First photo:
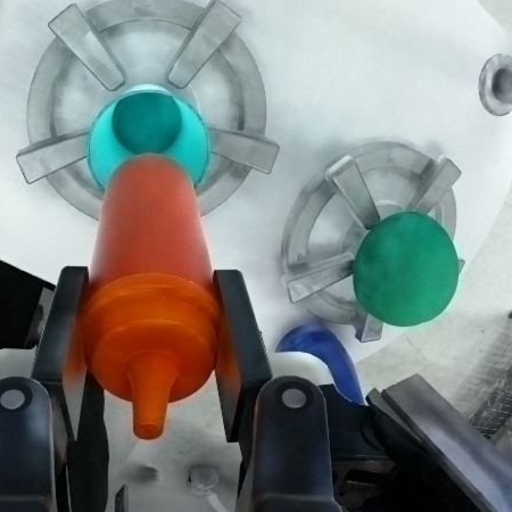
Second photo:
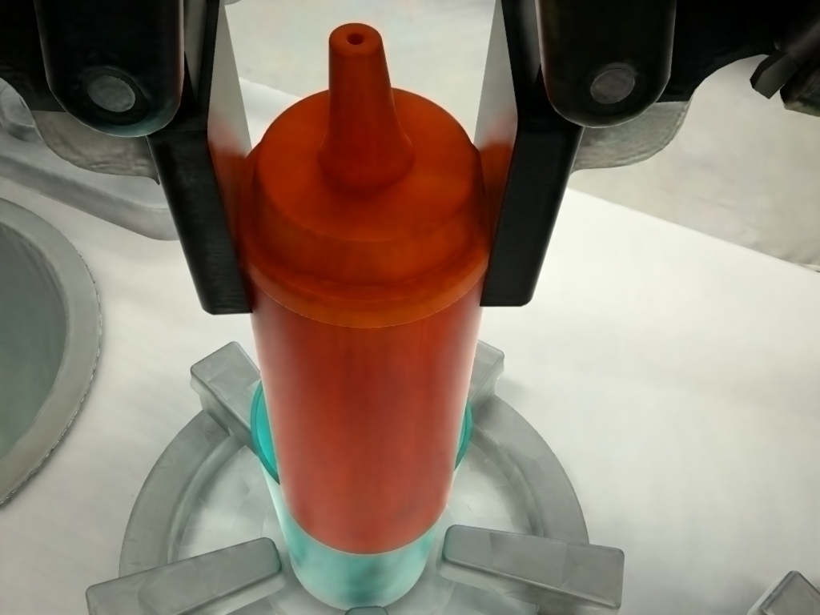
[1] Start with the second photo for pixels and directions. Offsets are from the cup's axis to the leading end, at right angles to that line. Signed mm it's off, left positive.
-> -1 mm
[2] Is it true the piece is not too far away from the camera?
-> Yes
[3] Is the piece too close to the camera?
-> Yes.
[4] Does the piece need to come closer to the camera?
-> No.
